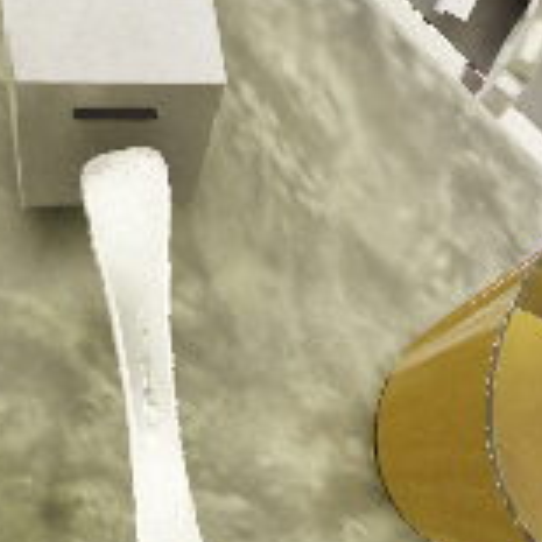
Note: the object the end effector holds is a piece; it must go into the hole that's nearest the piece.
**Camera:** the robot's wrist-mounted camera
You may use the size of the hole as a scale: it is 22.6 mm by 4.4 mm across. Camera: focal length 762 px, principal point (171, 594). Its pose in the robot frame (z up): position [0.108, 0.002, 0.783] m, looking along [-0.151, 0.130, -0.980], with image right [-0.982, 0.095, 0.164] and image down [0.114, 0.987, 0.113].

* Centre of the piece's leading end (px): (120, 153)
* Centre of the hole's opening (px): (116, 114)
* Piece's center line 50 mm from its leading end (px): (138, 288)
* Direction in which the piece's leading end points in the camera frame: [-0.11, -0.87, 0.48]
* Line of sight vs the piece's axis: 31 deg
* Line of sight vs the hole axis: 49 deg
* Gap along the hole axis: 14 mm
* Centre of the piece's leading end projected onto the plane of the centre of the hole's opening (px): (114, 106)
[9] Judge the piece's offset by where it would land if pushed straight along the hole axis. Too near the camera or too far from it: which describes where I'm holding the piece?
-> Too near the camera.
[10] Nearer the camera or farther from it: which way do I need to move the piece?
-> Farther from it.
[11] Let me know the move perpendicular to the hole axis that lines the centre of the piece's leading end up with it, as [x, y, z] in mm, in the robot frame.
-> [-0.7, 0.7, -2.4]
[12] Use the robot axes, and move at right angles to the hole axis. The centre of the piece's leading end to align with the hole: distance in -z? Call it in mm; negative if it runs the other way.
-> 2
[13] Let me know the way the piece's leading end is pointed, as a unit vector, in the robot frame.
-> [-0.06, -0.81, -0.58]
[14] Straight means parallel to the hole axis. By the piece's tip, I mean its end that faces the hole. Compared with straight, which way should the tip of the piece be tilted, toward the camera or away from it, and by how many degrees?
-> Toward the camera, 20°
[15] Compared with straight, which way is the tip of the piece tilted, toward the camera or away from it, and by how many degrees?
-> Away from the camera, 20°
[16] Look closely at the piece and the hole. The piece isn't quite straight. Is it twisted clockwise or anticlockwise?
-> anticlockwise
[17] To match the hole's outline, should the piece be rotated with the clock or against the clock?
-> with
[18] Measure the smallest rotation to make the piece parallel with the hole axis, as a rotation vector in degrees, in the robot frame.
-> [-20, -1, 4]
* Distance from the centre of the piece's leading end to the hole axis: 3 mm
